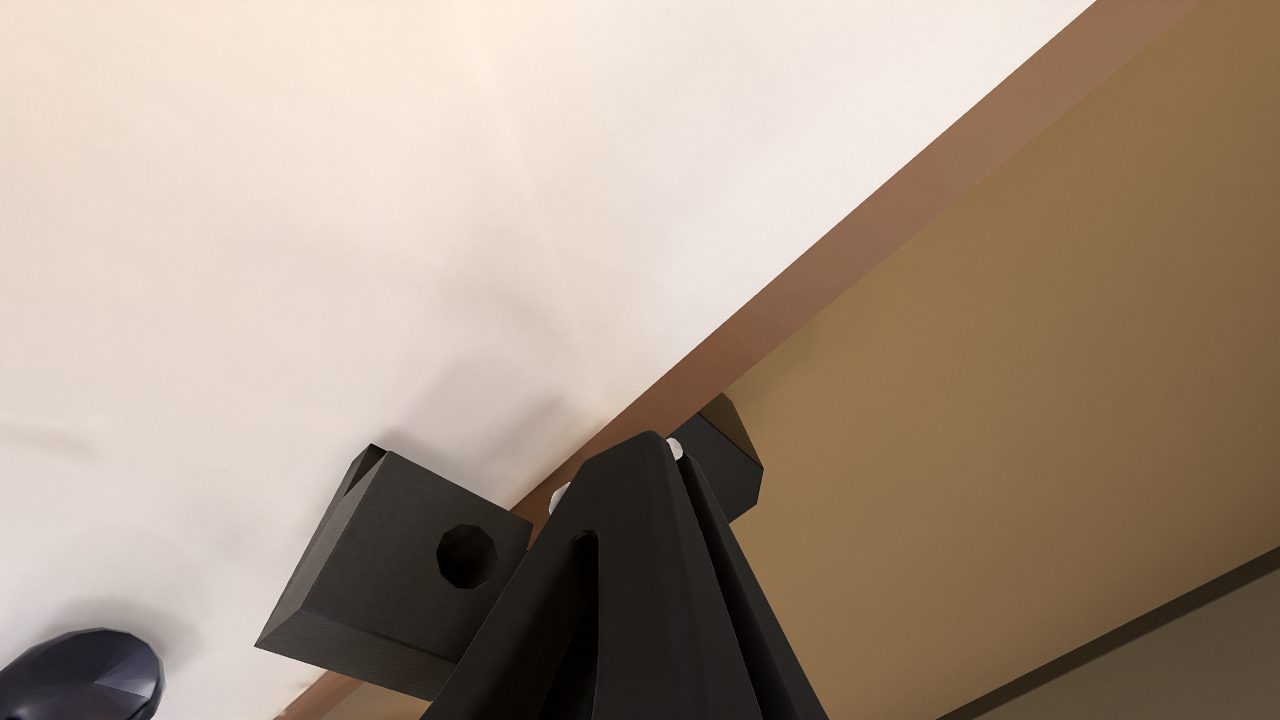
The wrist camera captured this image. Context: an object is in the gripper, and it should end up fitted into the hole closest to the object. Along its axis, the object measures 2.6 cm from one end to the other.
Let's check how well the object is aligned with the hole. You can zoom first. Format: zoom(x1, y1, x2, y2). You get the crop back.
zoom(390, 430, 610, 650)
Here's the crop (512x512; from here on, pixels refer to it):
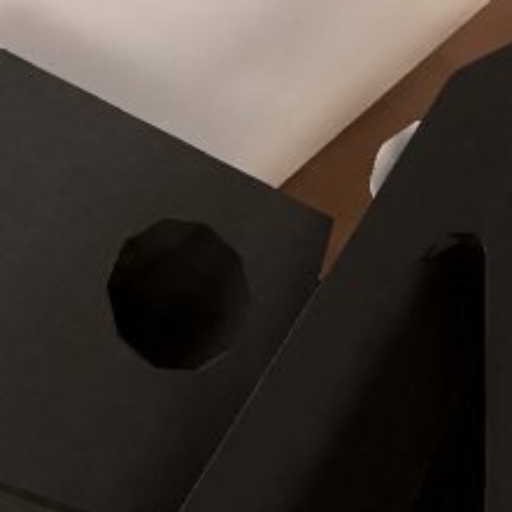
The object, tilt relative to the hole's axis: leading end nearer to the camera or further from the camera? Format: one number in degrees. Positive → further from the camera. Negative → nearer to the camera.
2.0
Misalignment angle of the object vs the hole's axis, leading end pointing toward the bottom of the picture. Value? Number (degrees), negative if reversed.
-1.2
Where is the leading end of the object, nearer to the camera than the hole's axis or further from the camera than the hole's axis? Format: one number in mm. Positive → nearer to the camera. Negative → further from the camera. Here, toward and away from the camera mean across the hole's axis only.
-7.3
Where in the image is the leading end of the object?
(392, 191)
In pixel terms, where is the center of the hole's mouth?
(182, 292)
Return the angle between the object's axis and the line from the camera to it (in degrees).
40.1°
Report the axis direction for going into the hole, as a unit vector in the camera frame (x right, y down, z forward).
[-0.67, 0.52, 0.52]
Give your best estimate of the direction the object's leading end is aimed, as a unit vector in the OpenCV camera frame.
[-0.67, 0.50, 0.55]
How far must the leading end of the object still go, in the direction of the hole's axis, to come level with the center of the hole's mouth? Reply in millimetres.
16.1 mm
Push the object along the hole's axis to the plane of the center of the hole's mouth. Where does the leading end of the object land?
(269, 268)
